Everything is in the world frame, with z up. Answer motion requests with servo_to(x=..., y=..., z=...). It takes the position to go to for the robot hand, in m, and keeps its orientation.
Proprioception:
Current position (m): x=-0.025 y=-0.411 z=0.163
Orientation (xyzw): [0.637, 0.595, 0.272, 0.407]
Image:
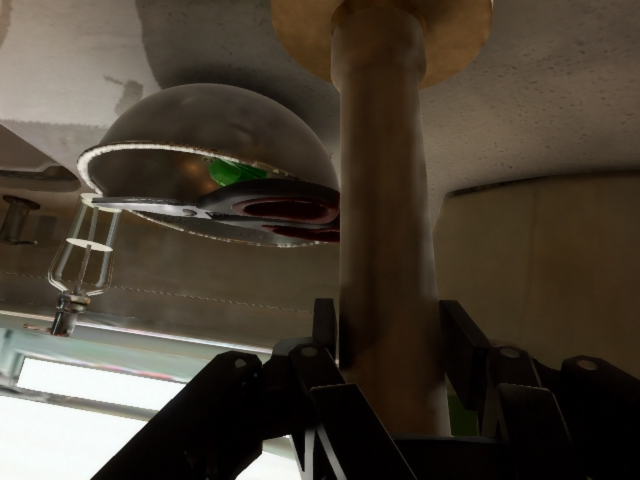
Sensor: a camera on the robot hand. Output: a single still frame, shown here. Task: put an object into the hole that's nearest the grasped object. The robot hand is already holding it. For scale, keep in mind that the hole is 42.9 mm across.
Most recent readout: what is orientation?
[0.637, 0.595, 0.272, 0.407]
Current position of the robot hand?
x=-0.025 y=-0.411 z=0.163
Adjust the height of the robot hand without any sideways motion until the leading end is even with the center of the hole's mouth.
servo_to(x=-0.025, y=-0.411, z=0.156)
